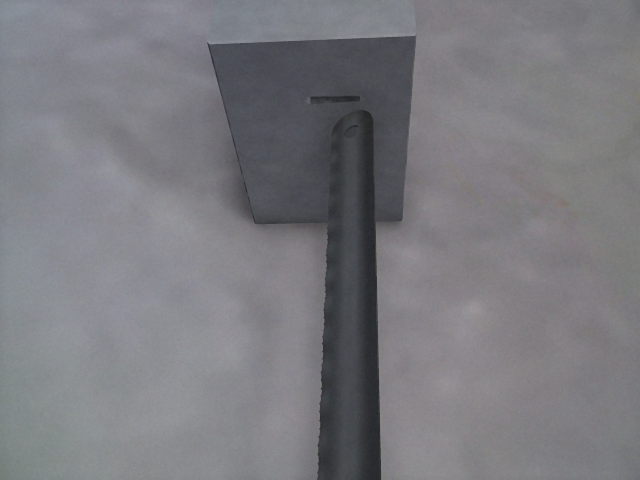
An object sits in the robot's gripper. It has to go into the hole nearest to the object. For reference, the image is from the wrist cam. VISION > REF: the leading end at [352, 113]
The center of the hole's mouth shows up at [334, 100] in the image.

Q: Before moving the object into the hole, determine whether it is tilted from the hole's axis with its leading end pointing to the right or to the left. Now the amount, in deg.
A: right, 1°
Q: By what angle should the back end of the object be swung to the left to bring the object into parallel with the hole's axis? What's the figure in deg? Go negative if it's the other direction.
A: -1
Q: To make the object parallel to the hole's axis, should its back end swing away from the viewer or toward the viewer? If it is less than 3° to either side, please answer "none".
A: away
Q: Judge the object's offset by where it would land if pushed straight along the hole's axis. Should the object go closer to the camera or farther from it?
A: Closer
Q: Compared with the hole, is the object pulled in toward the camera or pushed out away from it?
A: Pushed out
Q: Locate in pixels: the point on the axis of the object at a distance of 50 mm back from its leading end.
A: [350, 290]
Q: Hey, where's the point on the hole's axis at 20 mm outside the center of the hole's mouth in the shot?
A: [334, 166]
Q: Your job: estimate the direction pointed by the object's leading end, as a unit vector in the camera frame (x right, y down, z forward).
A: [0.04, -0.77, 0.63]
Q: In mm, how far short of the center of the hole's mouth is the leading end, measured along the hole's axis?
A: 2.5 mm
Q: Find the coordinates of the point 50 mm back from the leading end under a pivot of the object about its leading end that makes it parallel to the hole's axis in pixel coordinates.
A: [355, 305]
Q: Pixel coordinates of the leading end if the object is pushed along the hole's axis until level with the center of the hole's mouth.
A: [352, 105]
